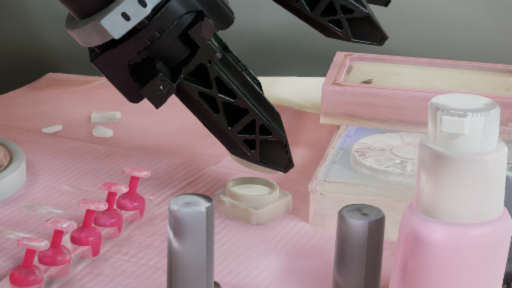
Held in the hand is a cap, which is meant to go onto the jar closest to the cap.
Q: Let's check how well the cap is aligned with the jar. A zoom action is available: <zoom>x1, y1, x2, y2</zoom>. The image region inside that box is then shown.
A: <zoom>190, 110, 310, 230</zoom>
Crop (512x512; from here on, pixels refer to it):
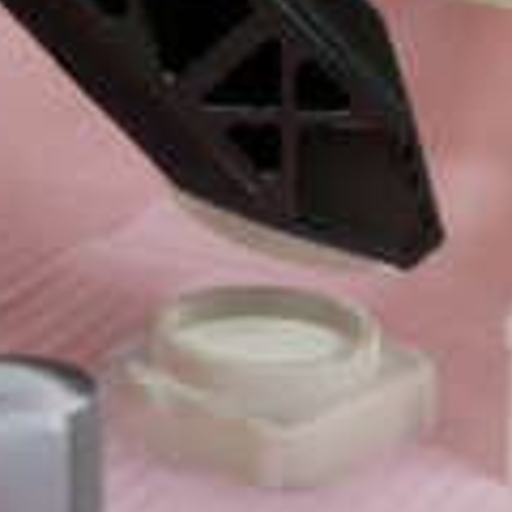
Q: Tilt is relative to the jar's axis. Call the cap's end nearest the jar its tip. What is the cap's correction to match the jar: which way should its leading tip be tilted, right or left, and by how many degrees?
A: Right, 13 degrees
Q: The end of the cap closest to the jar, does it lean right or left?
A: It leans left.
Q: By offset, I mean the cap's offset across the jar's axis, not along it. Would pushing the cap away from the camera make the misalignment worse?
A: Yes
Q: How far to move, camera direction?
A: 8.5 mm toward the camera.
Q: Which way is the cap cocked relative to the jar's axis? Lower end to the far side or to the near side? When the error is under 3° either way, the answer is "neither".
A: neither
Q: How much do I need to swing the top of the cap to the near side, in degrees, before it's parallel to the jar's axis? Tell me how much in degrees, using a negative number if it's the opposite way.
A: -1
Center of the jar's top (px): [267, 324]
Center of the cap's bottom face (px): [291, 211]
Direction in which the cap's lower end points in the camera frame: [-0.26, 0.90, 0.35]
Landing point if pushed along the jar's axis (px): [288, 297]
